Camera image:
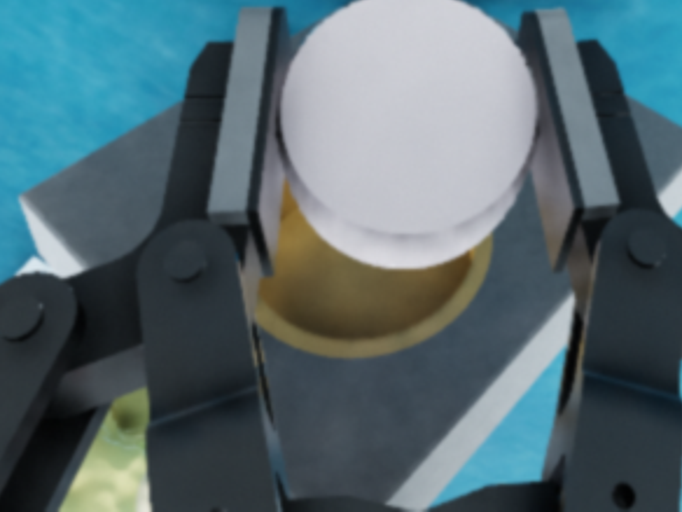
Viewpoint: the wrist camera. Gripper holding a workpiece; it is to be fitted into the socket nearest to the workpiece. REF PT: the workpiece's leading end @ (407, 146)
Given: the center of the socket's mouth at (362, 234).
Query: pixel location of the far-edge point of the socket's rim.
(364, 149)
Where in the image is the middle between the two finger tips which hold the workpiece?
(408, 61)
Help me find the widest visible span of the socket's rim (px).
230
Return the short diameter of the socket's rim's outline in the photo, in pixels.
189
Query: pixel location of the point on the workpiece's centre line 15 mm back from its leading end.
(409, 117)
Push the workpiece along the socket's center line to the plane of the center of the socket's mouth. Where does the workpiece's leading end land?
(405, 281)
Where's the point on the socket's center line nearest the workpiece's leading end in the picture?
(358, 100)
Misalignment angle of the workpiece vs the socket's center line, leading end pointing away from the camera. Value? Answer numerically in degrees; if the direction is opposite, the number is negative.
25
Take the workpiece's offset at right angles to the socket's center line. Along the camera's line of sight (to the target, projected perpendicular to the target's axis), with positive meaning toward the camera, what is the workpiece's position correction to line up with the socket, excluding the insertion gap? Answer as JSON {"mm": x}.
{"mm": -11.7}
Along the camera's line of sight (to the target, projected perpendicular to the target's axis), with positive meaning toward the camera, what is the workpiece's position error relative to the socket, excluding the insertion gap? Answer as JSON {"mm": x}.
{"mm": 11.7}
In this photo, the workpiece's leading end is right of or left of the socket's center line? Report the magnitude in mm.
8.5 mm right
